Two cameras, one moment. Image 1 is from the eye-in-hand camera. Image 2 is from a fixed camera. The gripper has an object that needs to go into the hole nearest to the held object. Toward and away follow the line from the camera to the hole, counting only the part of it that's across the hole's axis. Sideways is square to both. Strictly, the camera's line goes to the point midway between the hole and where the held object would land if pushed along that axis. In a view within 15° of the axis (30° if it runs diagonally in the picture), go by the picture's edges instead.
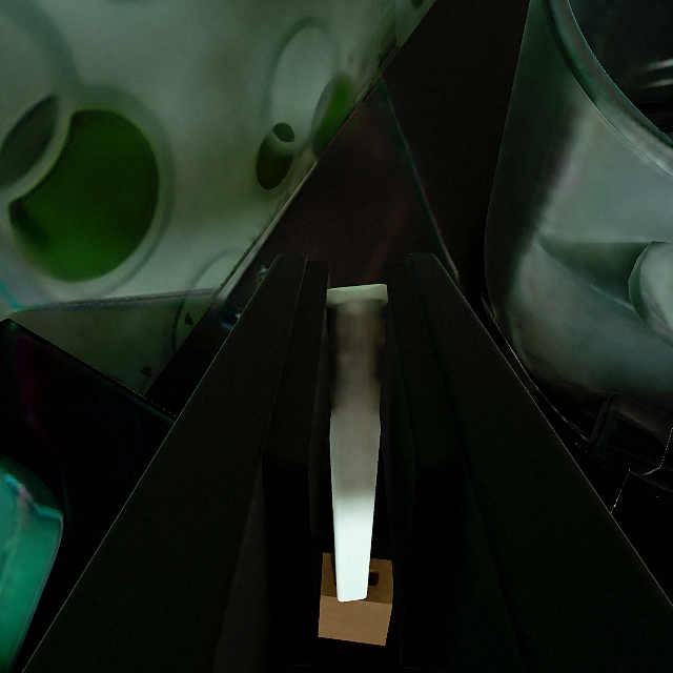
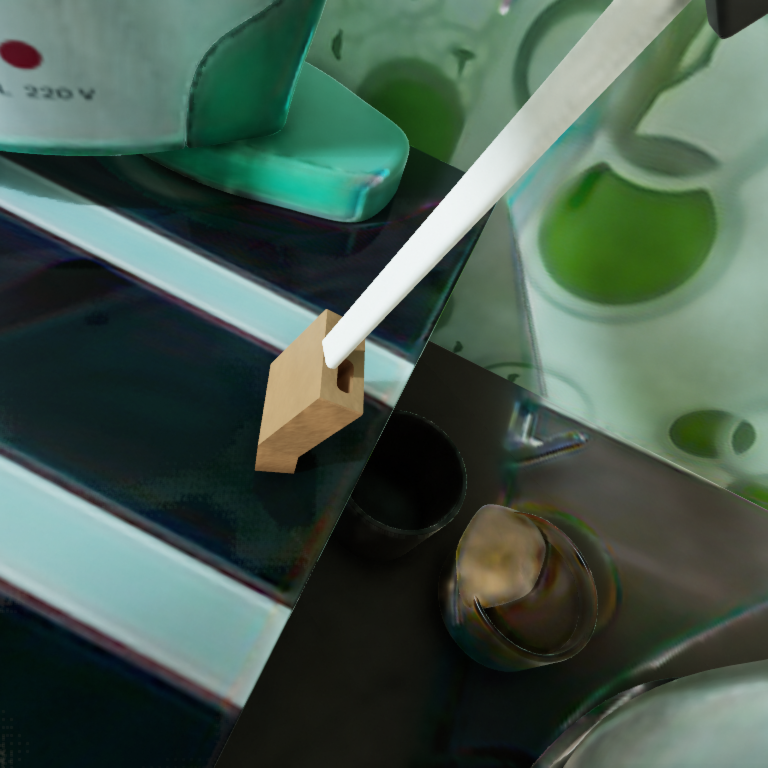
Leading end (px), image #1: [351, 594]
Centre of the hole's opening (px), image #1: [361, 576]
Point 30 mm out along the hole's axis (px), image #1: [366, 521]
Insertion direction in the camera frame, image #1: [0.00, 0.75, 0.66]
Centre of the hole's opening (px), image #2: [345, 375]
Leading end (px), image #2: [329, 353]
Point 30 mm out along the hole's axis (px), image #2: [430, 309]
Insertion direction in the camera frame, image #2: [-0.62, 0.43, 0.66]
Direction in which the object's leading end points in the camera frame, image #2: [-0.54, 0.46, 0.70]
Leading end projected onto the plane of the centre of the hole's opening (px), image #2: [324, 358]
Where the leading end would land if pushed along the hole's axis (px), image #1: [351, 598]
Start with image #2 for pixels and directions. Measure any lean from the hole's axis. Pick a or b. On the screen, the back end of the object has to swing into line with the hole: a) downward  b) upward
a
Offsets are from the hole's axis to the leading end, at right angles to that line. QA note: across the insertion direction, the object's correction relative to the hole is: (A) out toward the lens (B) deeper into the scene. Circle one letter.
B
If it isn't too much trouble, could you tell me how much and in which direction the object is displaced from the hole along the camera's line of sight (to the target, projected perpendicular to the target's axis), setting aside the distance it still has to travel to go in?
1.9 mm toward the camera
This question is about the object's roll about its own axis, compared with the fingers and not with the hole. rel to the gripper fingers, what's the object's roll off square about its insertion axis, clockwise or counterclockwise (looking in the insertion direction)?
counterclockwise
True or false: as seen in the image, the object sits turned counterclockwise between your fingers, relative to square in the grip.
True
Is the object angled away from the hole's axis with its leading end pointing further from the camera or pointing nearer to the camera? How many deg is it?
3 degrees further
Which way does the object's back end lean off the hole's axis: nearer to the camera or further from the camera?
Nearer
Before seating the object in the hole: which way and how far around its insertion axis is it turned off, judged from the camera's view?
counterclockwise 14°
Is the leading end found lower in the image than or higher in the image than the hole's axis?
Higher
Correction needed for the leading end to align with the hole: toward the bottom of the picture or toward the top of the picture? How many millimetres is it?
6.3 mm down
